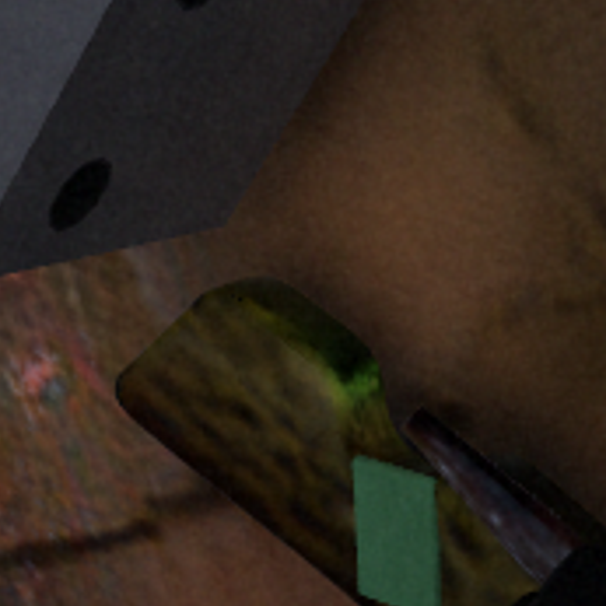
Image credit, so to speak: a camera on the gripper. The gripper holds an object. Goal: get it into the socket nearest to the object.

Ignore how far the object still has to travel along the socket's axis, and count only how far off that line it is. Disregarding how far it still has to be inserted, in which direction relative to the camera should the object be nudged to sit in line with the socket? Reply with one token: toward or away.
away
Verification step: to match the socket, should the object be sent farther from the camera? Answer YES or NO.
YES
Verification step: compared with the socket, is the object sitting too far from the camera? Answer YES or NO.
NO
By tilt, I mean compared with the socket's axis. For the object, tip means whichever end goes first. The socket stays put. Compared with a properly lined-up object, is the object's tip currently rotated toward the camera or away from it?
The tip is rotated 11° toward the camera.
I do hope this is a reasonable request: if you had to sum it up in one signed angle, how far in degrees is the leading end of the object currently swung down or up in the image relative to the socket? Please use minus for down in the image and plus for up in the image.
+3°
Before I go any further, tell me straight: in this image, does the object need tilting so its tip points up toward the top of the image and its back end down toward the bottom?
No
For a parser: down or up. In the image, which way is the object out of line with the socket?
up
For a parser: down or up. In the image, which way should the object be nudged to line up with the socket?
down
